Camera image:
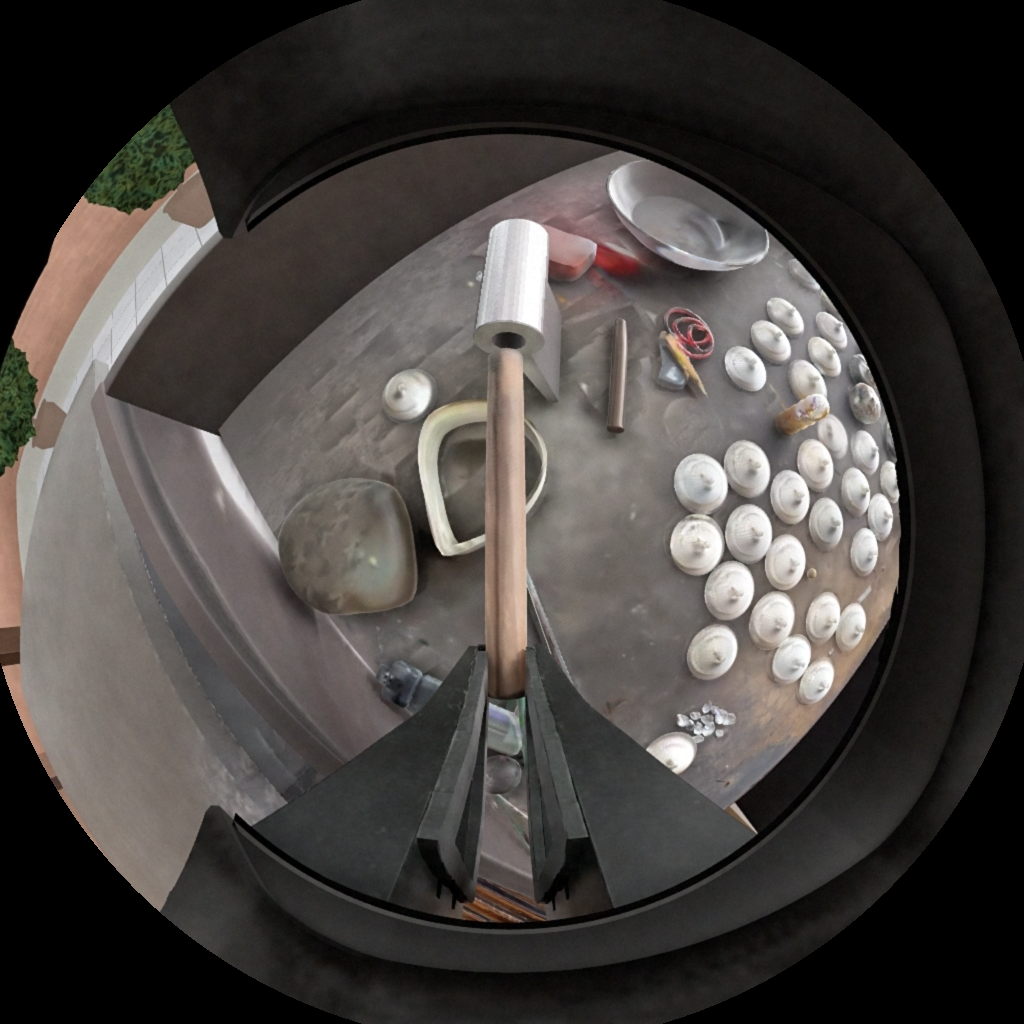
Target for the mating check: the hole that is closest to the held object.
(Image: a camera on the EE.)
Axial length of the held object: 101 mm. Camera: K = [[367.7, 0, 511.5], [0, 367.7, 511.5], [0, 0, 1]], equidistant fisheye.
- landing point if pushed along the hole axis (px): (507, 332)
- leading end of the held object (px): (505, 357)
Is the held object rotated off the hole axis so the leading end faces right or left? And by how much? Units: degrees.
4° left
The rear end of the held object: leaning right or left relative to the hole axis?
right
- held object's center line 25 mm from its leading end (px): (505, 426)
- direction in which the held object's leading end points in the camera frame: [-0.01, -0.98, 0.21]
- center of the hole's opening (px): (508, 341)
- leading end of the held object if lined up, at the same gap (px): (506, 365)
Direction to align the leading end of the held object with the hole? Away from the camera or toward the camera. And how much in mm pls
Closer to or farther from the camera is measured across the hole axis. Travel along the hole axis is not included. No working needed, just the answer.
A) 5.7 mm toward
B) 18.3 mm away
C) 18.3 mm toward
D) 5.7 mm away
D
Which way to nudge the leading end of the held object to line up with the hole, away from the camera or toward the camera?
away
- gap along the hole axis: 10.0 mm
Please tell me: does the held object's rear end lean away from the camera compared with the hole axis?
no
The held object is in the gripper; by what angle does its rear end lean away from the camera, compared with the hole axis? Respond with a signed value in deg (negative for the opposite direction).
-8
